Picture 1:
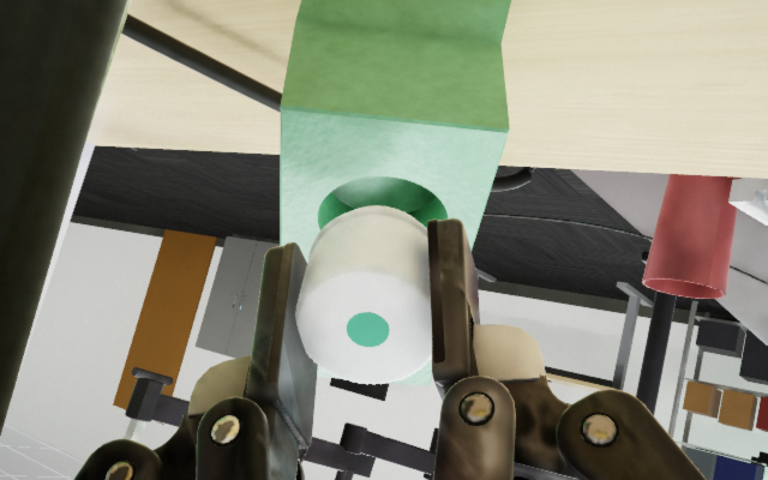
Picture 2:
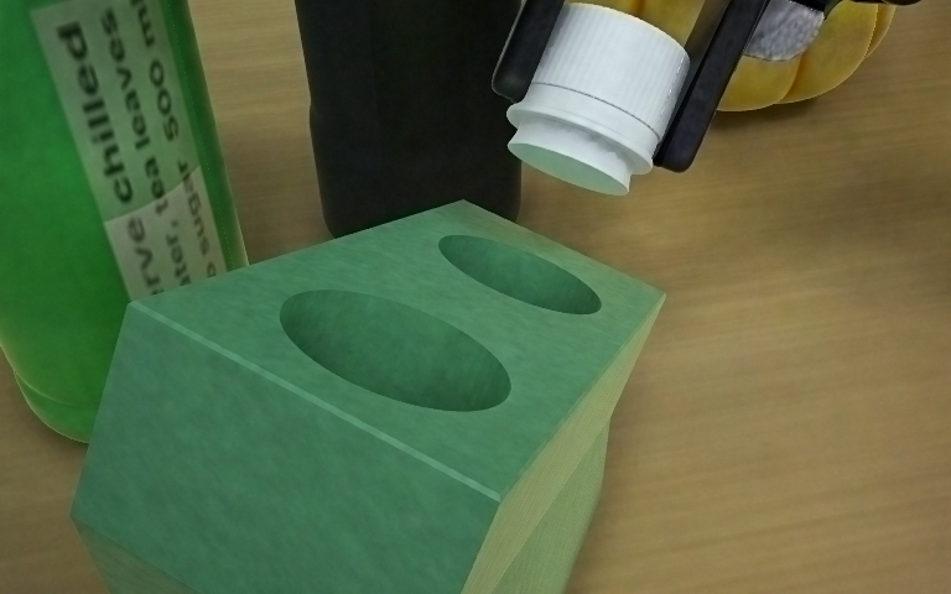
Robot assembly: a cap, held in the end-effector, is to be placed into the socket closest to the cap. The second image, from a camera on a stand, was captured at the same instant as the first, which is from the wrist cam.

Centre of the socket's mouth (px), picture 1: [382, 222]
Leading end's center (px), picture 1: [378, 254]
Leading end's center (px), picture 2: [567, 170]
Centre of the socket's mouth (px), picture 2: [520, 272]
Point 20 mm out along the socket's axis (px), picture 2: [559, 177]
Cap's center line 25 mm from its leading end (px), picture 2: [613, 54]
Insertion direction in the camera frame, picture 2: [-0.35, 0.88, 0.31]
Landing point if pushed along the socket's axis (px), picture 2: [530, 260]
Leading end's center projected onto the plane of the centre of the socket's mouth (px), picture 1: [381, 191]

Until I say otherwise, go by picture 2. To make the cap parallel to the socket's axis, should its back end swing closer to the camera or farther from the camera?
Closer

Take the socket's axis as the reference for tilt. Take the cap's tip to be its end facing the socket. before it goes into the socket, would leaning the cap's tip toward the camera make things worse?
yes

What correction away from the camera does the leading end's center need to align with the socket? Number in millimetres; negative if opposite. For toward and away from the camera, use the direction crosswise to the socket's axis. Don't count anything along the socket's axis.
-11.7

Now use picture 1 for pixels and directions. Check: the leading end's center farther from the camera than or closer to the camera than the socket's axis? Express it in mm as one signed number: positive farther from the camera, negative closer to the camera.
-11.7

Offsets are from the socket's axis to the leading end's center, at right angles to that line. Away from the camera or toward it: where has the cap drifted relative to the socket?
Toward it

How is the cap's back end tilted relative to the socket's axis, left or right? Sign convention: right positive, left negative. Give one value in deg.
-2.7

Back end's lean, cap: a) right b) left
b
